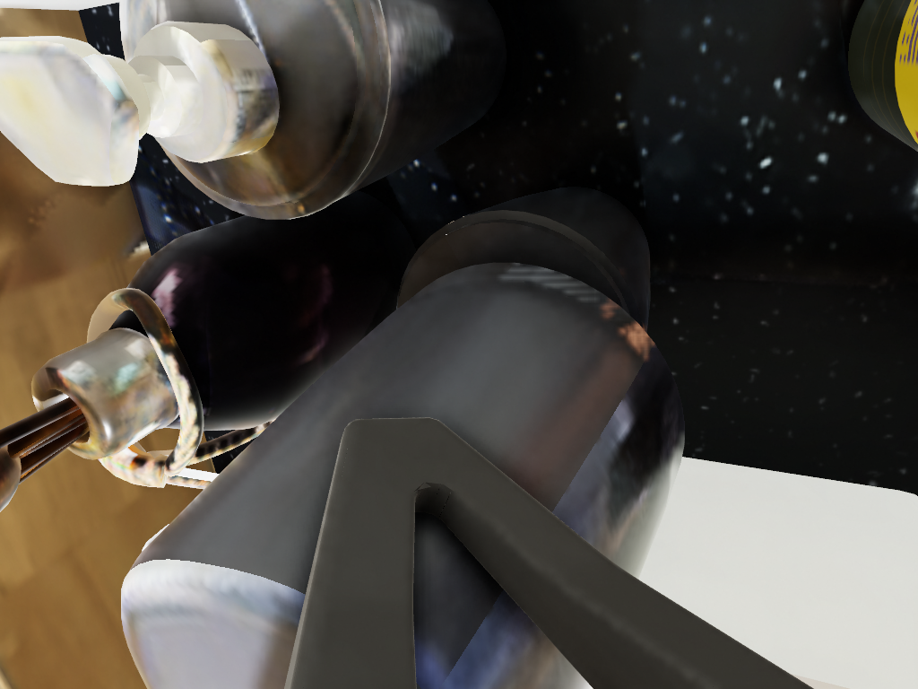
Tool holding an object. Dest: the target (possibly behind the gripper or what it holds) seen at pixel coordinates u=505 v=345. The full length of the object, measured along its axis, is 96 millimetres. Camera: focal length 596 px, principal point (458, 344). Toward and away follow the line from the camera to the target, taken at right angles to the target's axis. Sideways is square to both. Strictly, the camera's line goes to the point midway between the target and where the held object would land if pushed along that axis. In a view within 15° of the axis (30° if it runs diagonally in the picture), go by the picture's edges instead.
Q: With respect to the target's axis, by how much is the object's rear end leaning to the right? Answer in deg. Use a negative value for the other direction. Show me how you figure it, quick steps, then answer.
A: Leading end at (518, 414)
50 mm back along its center line: (432, 535)
If it were straight, that would be at (441, 538)
The difference has a component of 8.5 px to the left
At about 5.01 px/mm, that's 8.5 / 5.01 = 1.7 mm
Its rear end leans asin(1.7 / 50) = 2° that way, so its leading end points to the right
=> -2
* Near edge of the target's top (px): (573, 245)
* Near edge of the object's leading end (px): (607, 296)
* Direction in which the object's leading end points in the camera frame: [0.43, -0.39, 0.82]
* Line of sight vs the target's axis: 31 degrees
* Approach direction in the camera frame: [0.39, -0.40, 0.83]
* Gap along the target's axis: 25.9 mm
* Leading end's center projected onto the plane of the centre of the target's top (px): (544, 372)
